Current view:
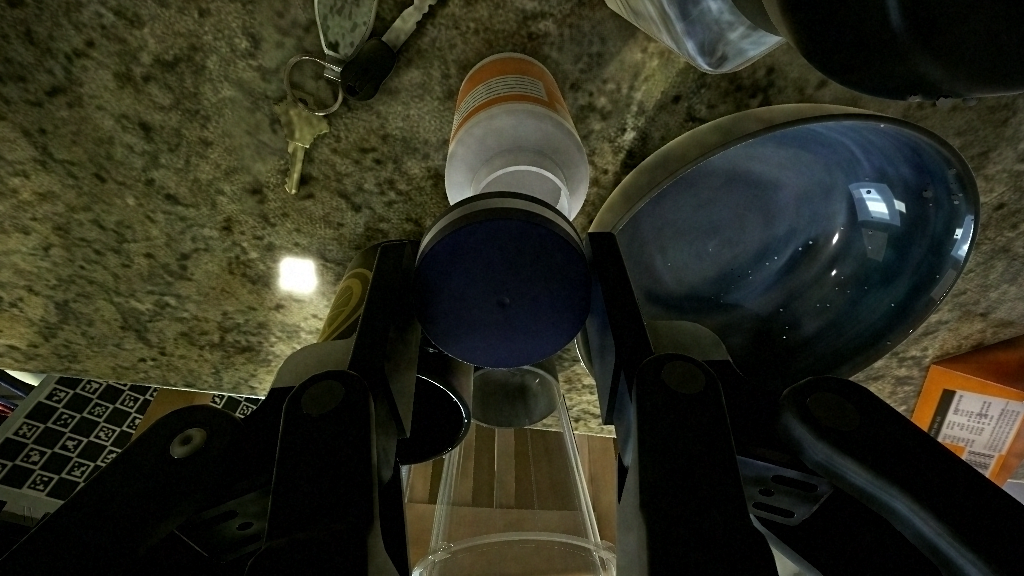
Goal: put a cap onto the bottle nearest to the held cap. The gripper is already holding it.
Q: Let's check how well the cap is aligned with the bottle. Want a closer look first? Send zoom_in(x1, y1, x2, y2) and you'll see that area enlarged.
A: zoom_in(390, 20, 750, 380)
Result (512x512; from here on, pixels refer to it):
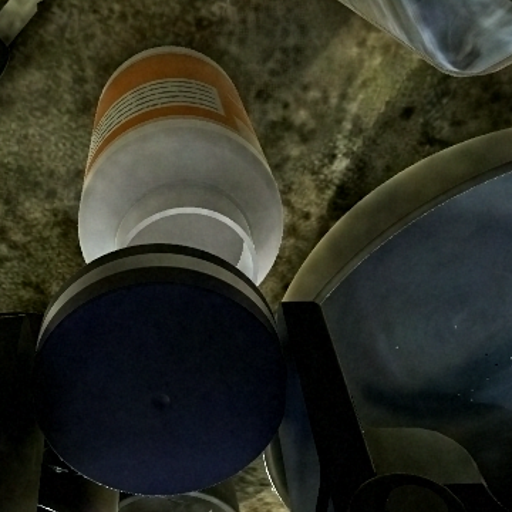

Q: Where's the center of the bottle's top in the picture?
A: (186, 276)

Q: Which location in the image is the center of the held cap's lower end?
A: (159, 356)

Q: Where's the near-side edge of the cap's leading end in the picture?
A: (148, 242)

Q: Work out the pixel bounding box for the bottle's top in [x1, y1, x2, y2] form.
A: [112, 206, 258, 335]

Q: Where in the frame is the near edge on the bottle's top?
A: (181, 206)

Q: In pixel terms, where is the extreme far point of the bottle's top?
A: (189, 336)

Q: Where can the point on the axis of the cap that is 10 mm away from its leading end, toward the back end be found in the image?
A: (160, 389)

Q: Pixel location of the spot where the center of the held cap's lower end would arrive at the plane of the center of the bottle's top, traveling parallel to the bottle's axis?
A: (155, 254)

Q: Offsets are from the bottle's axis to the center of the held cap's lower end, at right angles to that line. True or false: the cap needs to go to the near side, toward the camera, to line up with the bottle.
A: False

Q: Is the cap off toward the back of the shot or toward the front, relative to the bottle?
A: Toward the front

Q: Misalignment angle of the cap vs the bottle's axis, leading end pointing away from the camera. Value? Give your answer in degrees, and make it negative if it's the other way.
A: 6

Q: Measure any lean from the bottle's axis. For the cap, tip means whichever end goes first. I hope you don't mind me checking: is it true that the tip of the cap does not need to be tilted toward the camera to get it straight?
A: No

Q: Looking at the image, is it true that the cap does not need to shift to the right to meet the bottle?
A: No

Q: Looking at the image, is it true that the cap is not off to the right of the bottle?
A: Yes
